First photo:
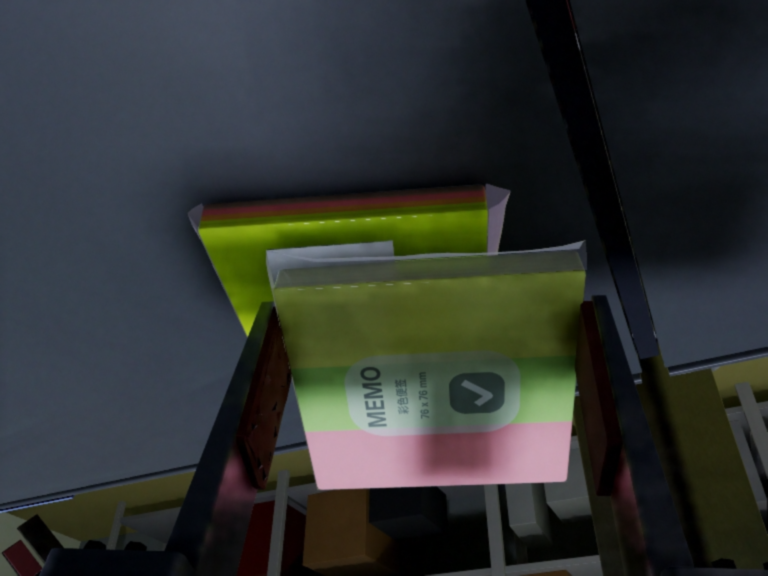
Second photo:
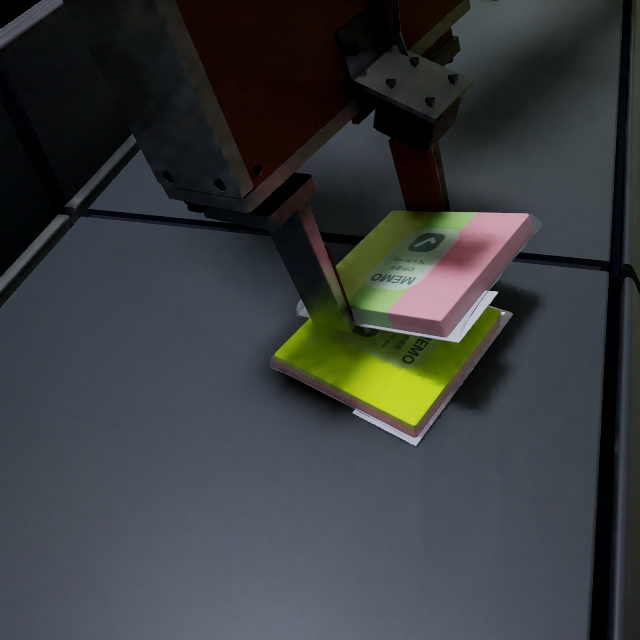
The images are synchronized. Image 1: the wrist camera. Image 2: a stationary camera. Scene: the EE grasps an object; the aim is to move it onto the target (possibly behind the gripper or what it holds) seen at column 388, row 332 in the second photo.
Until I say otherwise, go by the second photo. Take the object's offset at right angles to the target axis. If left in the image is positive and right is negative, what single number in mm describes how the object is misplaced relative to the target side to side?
-15 mm
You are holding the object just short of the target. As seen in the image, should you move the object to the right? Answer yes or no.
No
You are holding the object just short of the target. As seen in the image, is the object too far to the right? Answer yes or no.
Yes
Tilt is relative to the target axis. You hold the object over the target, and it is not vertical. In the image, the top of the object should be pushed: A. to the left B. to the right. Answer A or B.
B
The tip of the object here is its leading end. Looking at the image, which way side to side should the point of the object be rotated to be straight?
Left
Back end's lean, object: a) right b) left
b
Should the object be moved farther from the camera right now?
No
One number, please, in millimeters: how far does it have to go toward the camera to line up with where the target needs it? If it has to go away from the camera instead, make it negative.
+15 mm
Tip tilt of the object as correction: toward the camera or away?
As correction, the tip should be tilted 10° away from the camera.
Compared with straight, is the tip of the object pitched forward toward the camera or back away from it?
The tip is pitched forward toward the camera.
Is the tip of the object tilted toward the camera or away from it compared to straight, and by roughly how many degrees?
Toward the camera, 10°
